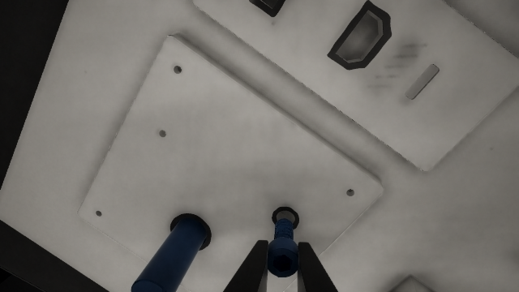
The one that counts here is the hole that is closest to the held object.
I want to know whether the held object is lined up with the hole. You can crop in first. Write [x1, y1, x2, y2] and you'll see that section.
[240, 180, 340, 280]
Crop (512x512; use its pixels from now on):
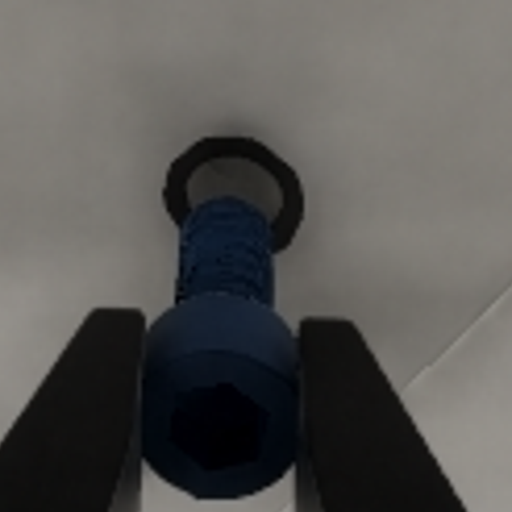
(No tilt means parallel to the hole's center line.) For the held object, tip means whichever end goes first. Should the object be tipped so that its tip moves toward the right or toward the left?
Its tip should move toward the right.
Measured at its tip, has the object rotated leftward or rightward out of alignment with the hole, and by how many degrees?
Leftward, 4°
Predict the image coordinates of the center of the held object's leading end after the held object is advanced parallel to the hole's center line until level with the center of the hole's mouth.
(229, 219)
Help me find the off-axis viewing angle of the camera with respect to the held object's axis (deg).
29 degrees
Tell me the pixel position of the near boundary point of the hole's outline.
(241, 157)
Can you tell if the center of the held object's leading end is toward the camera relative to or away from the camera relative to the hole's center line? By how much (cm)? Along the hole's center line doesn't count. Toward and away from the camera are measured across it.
away, 0.21 cm
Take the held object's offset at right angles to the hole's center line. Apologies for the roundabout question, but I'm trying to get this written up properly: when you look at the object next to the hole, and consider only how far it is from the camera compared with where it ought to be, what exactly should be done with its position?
Move it closer to the camera
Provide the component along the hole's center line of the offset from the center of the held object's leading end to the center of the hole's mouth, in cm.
0.26 cm
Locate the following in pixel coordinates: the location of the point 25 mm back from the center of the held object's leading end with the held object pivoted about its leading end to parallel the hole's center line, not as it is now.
(191, 422)
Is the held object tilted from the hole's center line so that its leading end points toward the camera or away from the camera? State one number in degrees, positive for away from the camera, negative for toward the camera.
+6
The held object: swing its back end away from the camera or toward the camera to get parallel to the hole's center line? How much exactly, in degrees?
away, 6 degrees
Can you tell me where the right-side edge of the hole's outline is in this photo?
(281, 209)
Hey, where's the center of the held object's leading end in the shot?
(226, 235)
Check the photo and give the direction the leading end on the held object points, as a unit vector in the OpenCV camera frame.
[0.10, -0.25, 0.96]
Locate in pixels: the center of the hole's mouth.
(233, 199)
